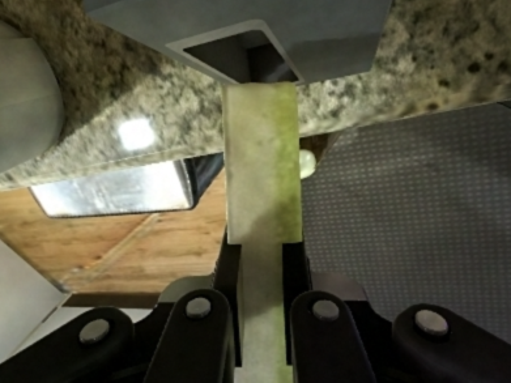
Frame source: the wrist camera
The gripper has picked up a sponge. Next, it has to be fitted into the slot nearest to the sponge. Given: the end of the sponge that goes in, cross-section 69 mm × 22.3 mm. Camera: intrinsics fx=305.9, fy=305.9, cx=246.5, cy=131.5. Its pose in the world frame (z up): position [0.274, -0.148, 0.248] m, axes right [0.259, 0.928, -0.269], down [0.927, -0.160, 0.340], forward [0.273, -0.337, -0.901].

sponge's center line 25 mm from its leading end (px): (261, 156)
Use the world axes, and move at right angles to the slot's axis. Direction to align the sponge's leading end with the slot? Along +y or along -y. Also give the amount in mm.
0.7 mm +y
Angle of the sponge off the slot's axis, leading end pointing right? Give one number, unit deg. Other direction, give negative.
5.5
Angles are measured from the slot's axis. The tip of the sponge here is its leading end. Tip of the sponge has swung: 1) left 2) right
2
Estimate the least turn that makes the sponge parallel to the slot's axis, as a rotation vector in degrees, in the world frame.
[-3, -3, 6]
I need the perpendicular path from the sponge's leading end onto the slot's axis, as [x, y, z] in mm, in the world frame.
[-0.6, 0.7, 1.4]
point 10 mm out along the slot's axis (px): (258, 93)
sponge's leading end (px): (258, 93)
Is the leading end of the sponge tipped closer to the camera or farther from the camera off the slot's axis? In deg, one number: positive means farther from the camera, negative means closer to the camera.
-5.3
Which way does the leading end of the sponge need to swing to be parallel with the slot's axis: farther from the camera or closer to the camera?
farther
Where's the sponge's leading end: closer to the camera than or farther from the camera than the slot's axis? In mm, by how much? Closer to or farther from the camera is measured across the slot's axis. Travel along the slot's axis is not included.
1.7 mm farther
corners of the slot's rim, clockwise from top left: (180, 49), (260, 27), (300, 80), (252, 90)
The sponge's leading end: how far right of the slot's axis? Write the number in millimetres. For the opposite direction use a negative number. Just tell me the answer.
-0.2
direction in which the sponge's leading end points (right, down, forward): [-0.05, -1.00, -0.01]
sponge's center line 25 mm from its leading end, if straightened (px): (267, 156)
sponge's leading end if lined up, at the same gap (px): (258, 92)
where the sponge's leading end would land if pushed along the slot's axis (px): (255, 70)
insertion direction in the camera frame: [-0.14, -0.99, 0.09]
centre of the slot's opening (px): (255, 68)
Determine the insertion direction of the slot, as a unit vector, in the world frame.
[-0.93, 0.00, -0.38]
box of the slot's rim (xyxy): [180, 27, 300, 90]
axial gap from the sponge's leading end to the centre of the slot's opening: 9.6 mm
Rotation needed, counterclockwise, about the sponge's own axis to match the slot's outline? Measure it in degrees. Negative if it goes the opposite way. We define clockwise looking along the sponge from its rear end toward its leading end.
15.5
